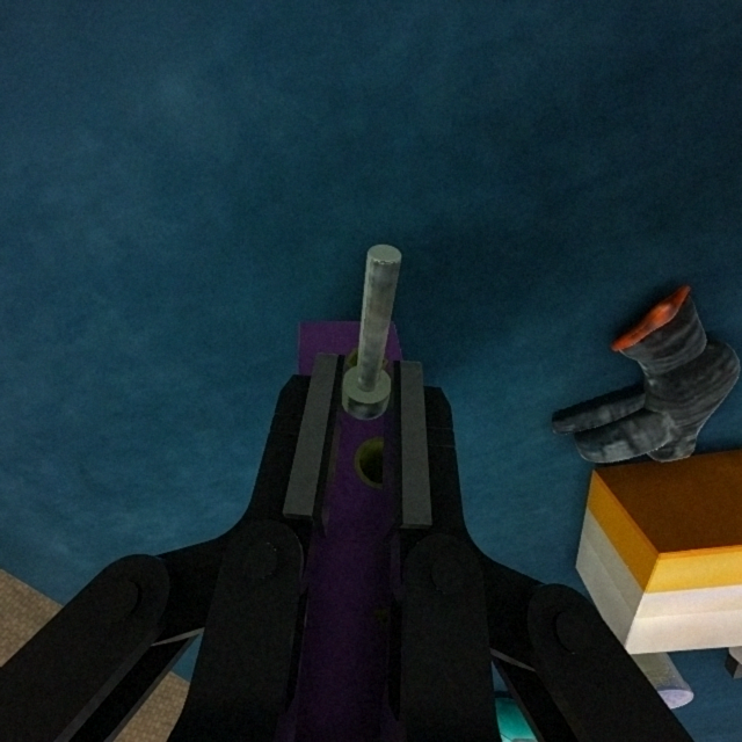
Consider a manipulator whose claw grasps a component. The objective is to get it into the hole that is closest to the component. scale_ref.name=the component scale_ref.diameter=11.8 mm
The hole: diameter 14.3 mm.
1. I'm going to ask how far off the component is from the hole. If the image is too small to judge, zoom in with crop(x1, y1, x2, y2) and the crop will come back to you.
crop(220, 230, 510, 520)
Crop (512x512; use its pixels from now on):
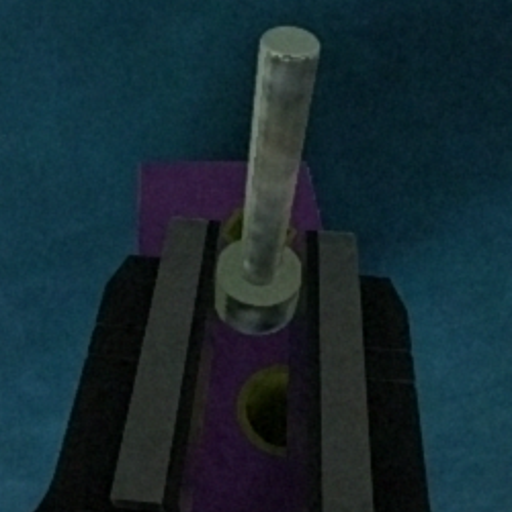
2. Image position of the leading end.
x=255, y=301
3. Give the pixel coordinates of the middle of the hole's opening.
x=285, y=408
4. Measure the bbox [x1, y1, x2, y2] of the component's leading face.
[214, 269, 295, 336]
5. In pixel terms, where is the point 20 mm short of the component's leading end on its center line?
x=268, y=205
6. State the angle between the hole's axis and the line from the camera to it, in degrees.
26
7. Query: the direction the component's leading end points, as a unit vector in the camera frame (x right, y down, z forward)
[-0.09, 0.64, 0.76]
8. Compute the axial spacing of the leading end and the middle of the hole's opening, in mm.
30
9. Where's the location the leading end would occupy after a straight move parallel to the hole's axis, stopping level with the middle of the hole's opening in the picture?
x=242, y=394
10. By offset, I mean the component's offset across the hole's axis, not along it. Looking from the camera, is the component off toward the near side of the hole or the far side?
Far side
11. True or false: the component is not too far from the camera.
False
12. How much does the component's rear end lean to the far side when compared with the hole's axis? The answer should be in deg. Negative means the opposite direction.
0
